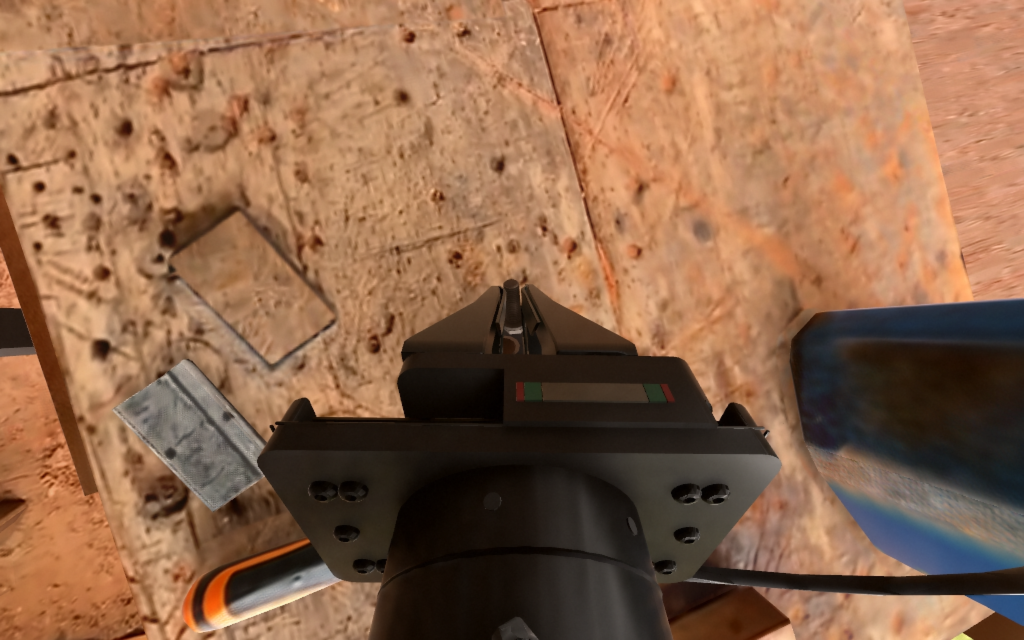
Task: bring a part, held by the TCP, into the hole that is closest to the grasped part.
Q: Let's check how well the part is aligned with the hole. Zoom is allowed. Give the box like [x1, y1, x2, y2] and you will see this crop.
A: [450, 240, 580, 370]
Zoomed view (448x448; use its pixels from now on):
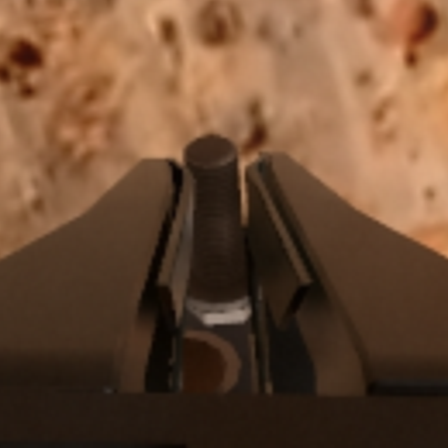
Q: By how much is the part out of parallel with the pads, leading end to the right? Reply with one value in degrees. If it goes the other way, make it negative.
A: 5
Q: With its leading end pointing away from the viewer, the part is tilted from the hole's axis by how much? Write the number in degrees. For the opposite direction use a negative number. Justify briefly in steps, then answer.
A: If it were straight, the part would be seen about 56° from end-on
It's seen about 48° from end-on
Its rear end leans 56 - 48 = 8° toward the viewer, so its leading end points away from the viewer
Answer: 8
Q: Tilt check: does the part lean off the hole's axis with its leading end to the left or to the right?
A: left
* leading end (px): [222, 304]
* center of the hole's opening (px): [168, 372]
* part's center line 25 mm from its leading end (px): [211, 156]
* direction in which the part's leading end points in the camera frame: [0.06, 0.75, 0.66]
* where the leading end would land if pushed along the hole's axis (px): [229, 350]
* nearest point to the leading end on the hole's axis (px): [159, 326]
